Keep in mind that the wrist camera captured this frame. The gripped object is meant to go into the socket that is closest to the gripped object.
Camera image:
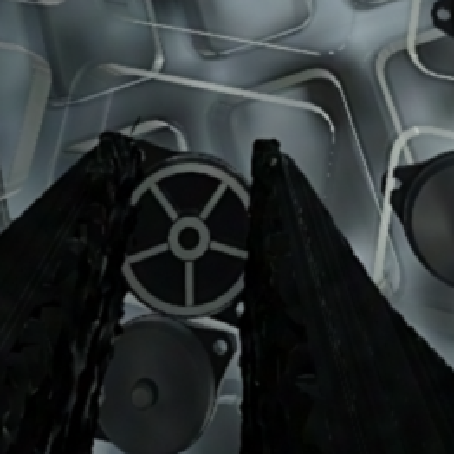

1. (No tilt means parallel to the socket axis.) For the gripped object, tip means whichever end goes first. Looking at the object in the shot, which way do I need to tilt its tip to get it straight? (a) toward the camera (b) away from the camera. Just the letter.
a
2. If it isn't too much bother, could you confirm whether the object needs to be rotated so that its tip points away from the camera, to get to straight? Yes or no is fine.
No
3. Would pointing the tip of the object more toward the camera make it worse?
No
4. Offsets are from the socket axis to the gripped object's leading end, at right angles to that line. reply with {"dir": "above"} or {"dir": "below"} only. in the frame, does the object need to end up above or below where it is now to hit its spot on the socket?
{"dir": "above"}
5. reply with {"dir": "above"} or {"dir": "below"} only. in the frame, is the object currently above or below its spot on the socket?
{"dir": "below"}
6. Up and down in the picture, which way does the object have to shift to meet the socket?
Up
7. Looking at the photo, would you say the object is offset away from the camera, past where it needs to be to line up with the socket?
No
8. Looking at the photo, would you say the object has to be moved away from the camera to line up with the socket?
Yes
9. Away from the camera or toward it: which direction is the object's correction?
Away from the camera.
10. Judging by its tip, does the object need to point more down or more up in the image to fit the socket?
down
